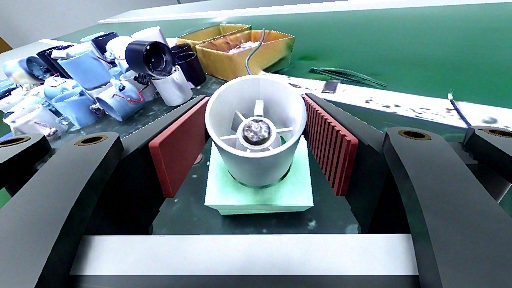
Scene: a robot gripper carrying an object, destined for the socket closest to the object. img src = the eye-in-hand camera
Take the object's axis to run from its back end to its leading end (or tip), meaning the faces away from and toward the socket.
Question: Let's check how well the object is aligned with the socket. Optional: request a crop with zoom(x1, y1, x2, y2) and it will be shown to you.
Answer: zoom(190, 110, 320, 240)
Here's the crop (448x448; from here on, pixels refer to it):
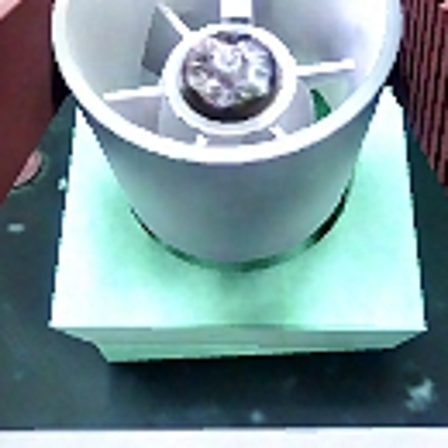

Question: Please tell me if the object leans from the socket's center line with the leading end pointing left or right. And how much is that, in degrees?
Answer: Left, 2°

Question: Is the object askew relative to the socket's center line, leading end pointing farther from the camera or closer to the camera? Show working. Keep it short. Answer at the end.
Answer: If it were straight, the object would be seen about 22° from end-on
It's seen about 25° from end-on
Its back end leans 25 - 22 = 3° farther from the camera, so its leading end points closer to the camera
Final answer: Closer

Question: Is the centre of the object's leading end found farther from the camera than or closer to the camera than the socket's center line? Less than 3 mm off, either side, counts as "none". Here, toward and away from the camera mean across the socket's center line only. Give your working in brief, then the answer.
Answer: Leading end at [233, 146], socket at [237, 153]
Gap along the axis ≈ 3.5 mm
Pushed straight in, it lands at [234, 151]
Its miss has a component of 1.7 px farther from the camera
Scale that way ≈ 3.82 px/mm
Offset = 1.7 / 3.82 = 0.4 mm
Final answer: none
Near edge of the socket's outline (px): [252, 271]
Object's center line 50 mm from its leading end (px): [226, 20]
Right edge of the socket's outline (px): [354, 138]
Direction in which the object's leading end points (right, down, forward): [0.03, 0.47, 0.88]
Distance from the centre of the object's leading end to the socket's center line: 0.8 mm
